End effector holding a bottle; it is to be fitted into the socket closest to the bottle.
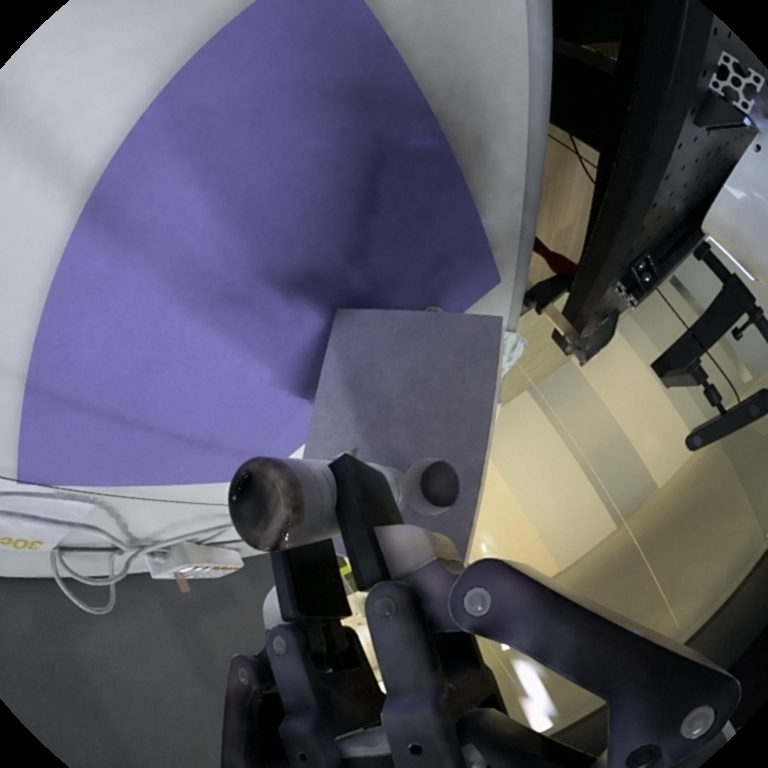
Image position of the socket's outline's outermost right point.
(459, 485)
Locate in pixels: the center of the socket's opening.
(430, 486)
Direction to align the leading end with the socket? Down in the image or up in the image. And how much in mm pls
Up, 1 mm
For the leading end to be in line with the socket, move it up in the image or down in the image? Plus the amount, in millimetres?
Up, 1 mm
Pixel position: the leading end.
(388, 491)
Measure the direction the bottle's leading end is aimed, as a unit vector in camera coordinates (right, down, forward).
[0.41, 0.23, 0.88]
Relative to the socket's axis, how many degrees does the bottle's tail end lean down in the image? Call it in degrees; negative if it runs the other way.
1
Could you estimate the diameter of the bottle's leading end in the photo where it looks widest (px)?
48 px
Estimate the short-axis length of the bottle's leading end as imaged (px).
45 px
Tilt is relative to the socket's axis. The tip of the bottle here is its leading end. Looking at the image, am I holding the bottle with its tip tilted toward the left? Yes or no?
No
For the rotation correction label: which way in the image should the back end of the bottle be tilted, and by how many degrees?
Right, 5°
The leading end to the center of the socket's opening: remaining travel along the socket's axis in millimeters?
Can't tell exactly from nearly end-on: roughly 8 to 25 mm. A side view would settle it.
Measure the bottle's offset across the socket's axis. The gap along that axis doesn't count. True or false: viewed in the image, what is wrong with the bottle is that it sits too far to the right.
False
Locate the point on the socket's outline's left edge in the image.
(402, 486)
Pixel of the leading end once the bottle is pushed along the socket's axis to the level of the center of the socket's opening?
(398, 489)
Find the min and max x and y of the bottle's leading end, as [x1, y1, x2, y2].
[366, 466, 411, 514]
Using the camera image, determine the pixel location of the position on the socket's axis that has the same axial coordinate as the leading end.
(423, 487)
